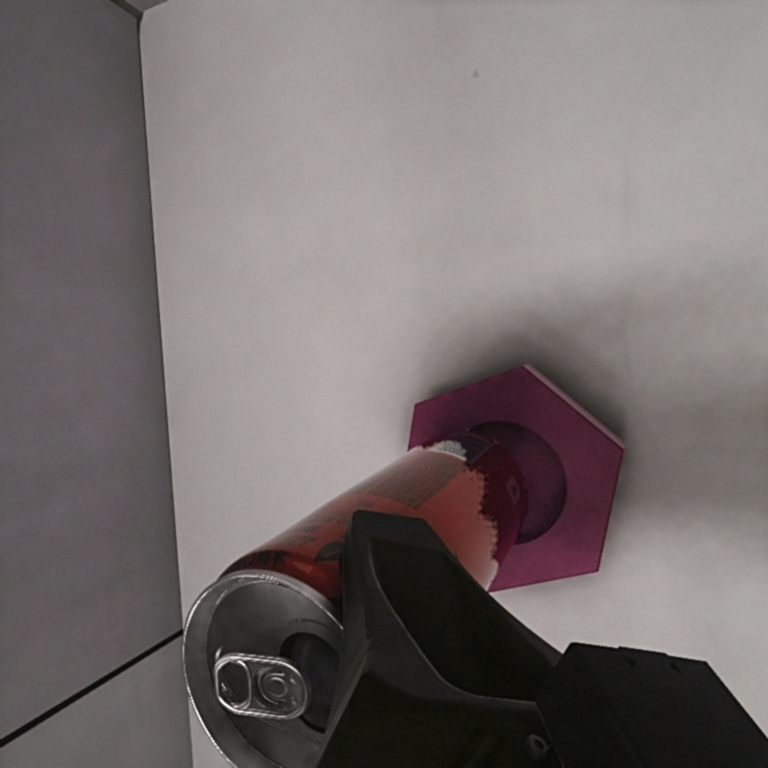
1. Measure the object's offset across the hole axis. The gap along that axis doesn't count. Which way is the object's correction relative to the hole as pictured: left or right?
Right

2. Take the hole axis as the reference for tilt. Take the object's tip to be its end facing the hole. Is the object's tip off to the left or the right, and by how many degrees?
The right, 2°

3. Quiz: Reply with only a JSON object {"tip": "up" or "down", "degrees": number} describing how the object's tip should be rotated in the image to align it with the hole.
{"tip": "down", "degrees": 4}
